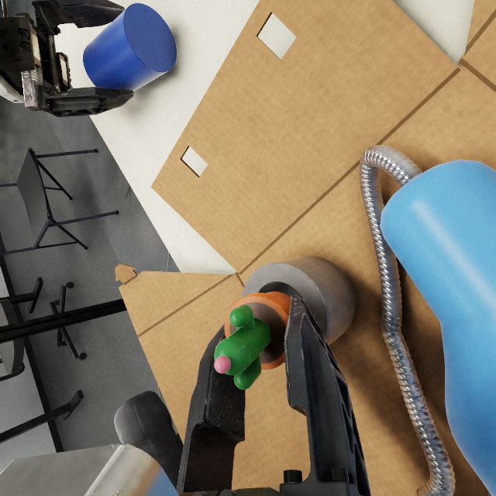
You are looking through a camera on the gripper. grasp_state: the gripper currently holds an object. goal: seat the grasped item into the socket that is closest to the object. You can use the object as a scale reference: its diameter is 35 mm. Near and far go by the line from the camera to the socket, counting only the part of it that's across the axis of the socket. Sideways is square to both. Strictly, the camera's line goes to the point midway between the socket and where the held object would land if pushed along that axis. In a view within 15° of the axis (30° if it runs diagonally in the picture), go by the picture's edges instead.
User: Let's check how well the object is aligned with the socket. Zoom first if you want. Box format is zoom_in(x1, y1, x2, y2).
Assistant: zoom_in(90, 190, 360, 460)
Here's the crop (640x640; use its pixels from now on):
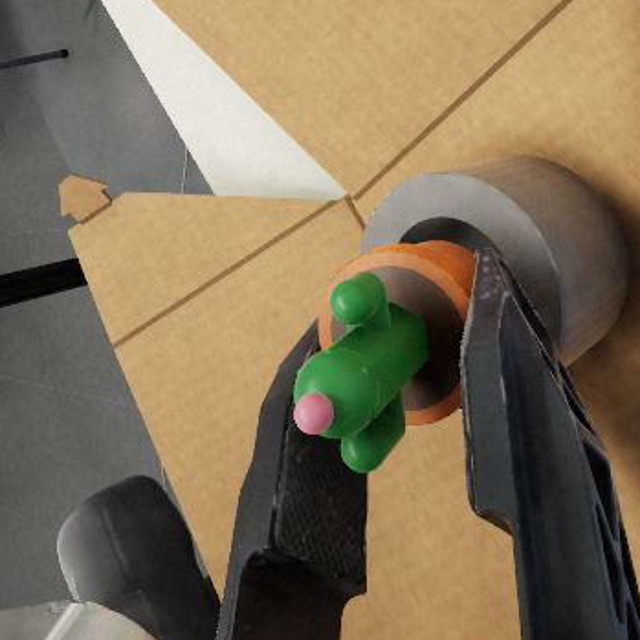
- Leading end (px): (442, 297)
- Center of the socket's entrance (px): (449, 292)
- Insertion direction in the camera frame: [0.63, -0.09, 0.77]
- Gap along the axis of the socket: 4.2 mm
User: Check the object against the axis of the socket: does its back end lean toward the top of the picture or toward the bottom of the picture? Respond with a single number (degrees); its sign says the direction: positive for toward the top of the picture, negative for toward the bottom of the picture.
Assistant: -7
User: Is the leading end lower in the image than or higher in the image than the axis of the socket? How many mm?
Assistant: 0.3 mm lower
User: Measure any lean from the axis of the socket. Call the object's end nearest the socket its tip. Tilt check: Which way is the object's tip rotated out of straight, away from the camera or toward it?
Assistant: The tip is rotated 14° away from the camera.
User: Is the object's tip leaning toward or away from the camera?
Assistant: It's leaning away from the camera.
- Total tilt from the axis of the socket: 16°
